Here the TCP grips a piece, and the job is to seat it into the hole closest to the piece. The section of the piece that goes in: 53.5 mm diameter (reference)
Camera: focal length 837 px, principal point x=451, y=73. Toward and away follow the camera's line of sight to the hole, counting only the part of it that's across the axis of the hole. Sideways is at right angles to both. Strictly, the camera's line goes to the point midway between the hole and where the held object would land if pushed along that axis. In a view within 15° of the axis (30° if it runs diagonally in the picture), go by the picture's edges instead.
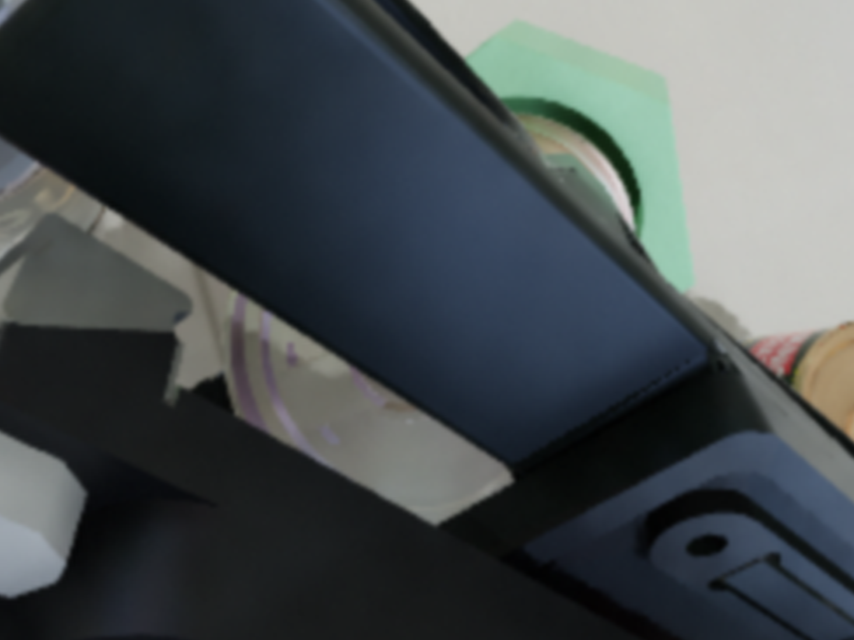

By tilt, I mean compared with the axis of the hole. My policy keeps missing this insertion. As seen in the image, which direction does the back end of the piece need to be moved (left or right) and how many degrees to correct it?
Right, 7 degrees
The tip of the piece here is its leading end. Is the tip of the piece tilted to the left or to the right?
The tip is tilted to the right.
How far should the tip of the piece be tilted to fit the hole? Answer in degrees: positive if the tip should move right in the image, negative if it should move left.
-7°
